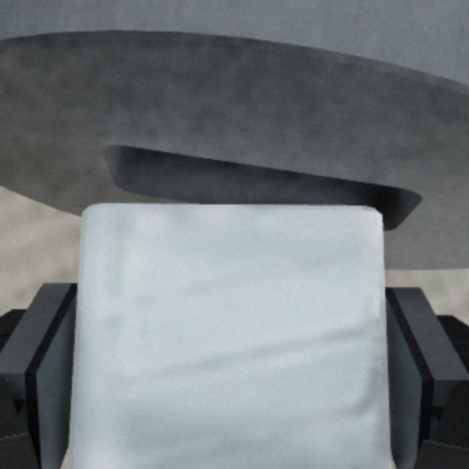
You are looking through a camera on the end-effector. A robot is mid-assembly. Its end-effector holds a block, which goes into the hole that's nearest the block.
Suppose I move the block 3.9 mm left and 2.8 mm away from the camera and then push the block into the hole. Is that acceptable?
Not yet. That move goes the wrong way. Swing the block's rear end 8 degrees left, pivoting on its leading end. Shift the block 3.9 mm right and 2.8 mm away from the camera. Then push it straight in.
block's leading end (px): [232, 219]
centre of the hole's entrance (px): [257, 191]
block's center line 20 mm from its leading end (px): [230, 329]
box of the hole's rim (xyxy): [96, 141, 429, 233]
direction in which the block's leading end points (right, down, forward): [0.02, -0.97, 0.26]
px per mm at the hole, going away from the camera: 1.4
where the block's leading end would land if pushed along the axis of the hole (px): [237, 184]
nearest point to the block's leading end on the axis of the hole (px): [252, 226]
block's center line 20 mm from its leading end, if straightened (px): [214, 328]
